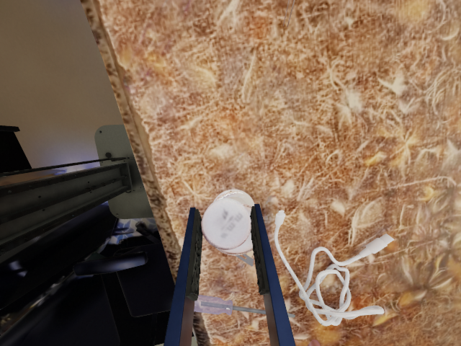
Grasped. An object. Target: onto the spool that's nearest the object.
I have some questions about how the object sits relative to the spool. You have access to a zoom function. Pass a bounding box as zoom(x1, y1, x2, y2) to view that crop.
zoom(130, 130, 290, 290)
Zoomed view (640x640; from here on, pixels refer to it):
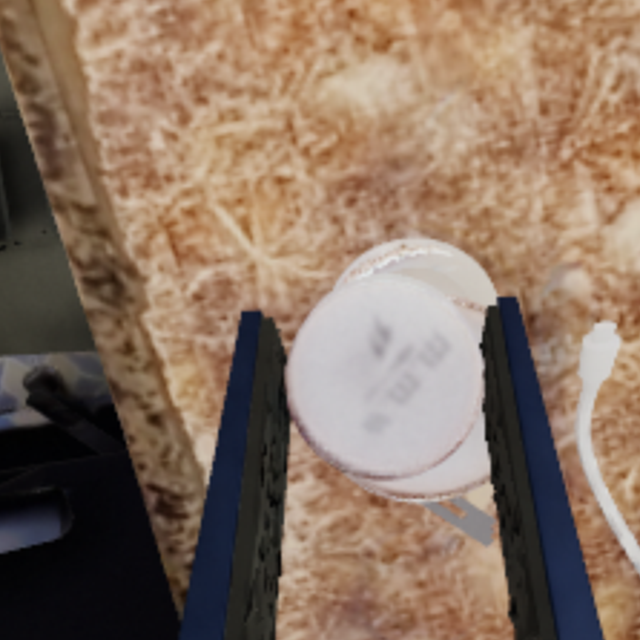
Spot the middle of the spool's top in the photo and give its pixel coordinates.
[425, 403]
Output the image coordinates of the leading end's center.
[385, 365]
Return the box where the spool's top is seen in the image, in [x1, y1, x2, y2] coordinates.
[311, 295, 538, 503]
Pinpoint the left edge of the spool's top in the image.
[310, 415]
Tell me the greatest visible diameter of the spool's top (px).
228
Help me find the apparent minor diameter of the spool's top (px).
207
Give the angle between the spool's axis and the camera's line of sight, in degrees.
32
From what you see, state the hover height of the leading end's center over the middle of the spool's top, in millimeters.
8
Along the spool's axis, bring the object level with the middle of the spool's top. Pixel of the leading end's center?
[385, 348]
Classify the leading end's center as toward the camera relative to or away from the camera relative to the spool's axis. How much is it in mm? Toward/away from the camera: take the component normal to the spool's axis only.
15 mm toward
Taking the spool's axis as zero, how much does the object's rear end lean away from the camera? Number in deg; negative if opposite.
-10
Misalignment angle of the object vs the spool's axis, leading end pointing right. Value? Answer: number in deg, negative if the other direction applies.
+1
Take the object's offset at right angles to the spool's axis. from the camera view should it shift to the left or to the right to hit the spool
to the right
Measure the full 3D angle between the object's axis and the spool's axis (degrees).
10
